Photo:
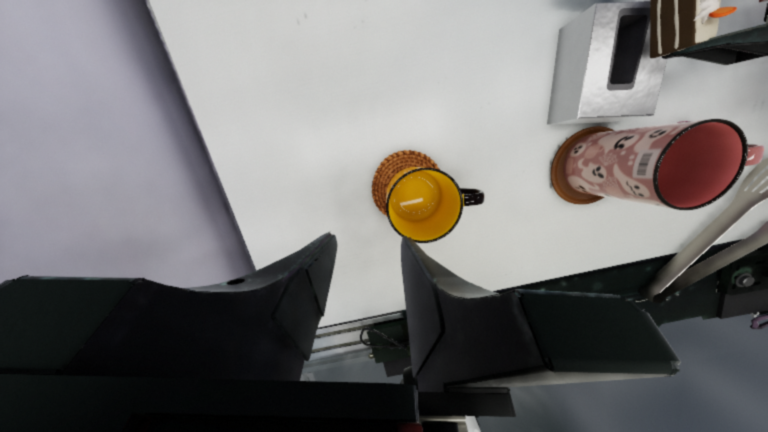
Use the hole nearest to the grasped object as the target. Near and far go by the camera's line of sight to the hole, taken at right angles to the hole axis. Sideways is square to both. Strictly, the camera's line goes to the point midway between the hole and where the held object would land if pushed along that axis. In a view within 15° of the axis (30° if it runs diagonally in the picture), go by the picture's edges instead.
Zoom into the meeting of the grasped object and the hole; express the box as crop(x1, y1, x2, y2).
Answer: crop(580, 0, 740, 160)
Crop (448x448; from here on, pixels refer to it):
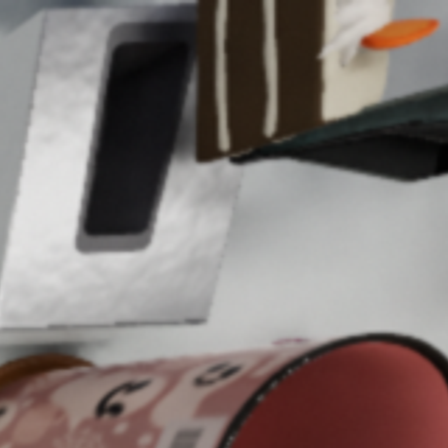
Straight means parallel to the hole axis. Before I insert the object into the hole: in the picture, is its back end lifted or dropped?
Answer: Dropped
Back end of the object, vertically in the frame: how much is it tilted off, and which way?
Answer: 2°, down
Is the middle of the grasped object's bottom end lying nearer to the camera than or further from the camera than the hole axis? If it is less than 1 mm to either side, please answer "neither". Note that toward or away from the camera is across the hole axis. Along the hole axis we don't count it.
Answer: Further
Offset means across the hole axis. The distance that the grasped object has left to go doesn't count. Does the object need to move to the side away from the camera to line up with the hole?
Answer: No
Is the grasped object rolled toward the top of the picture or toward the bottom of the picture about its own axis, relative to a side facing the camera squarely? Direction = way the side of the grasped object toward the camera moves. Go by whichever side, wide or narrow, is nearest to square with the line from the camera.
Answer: Up
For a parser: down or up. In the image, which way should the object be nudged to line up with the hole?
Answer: down
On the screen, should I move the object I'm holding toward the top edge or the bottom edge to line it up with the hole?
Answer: bottom
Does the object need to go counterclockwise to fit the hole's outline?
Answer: No
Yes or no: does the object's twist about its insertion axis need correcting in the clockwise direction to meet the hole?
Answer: Yes
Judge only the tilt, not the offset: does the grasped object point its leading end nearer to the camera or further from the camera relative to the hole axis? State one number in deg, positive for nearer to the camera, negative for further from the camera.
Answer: 4
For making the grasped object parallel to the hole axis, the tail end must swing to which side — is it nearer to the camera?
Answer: Yes
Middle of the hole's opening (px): [133, 141]
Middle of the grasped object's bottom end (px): [222, 61]
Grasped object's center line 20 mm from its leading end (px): [297, 27]
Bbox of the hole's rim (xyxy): [78, 40, 191, 236]
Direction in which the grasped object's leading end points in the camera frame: [-0.09, -0.25, 0.96]
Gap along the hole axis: 25 mm
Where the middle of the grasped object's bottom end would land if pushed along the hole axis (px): [150, 97]
